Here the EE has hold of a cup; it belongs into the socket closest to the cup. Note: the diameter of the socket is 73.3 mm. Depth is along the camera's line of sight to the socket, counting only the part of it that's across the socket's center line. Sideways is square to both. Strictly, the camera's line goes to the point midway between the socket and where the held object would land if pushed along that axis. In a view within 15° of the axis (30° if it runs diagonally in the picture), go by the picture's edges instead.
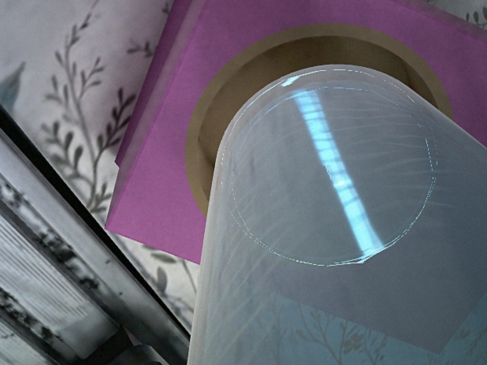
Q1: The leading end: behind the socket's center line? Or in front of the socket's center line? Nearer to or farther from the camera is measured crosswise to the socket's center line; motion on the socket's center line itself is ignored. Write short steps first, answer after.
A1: Leading end at (327, 172), socket at (318, 155)
Gap along the axis ≈ 5.4 mm
Pushed straight in, it lands at (324, 164)
Its miss has a component of 10.6 px away from the viewer
Scale that way ≈ 2.97 px/mm
Offset = 10.6 / 2.97 = 3.6 mm
=> behind
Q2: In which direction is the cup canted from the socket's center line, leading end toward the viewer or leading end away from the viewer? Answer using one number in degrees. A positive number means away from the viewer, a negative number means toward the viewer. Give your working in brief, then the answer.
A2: Leading end at (327, 172)
50 mm back along its center line: (365, 267)
If it were straight, that would be at (368, 270)
The difference has a component of 4.0 px toward the viewer
At about 3.7 px/mm, that's 4.0 / 3.7 = 1.1 mm
Its rear end leans asin(1.1 / 50) = 1° that way, so its leading end points away from the viewer
=> +1
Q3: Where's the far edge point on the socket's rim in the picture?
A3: (357, 250)
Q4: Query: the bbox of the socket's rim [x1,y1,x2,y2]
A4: [197, 36, 443, 258]
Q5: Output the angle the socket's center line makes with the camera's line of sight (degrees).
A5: 27
